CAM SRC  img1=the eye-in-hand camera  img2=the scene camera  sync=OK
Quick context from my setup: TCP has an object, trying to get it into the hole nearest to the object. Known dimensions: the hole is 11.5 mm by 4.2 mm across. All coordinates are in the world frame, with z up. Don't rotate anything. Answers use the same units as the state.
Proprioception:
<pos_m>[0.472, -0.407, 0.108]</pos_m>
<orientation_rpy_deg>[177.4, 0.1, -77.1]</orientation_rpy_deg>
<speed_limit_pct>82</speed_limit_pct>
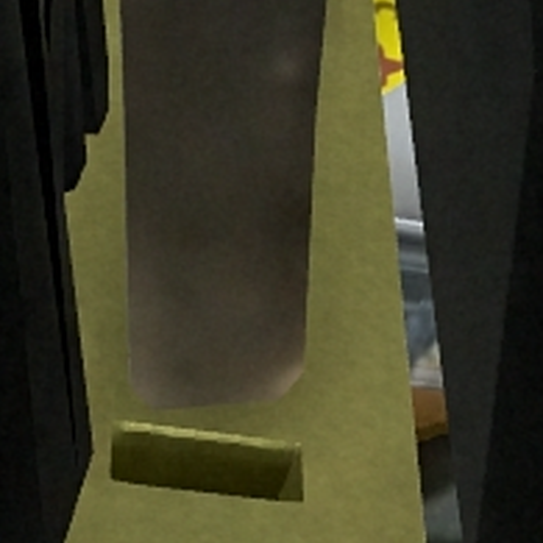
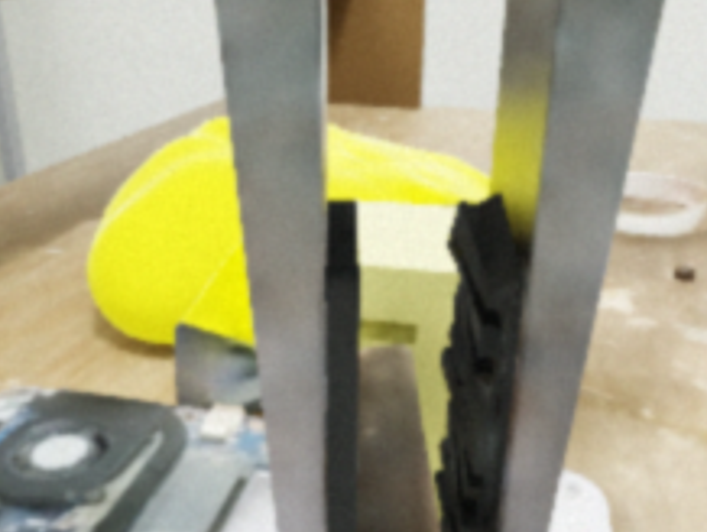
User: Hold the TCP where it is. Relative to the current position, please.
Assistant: [0.000, 0.000, 0.000]
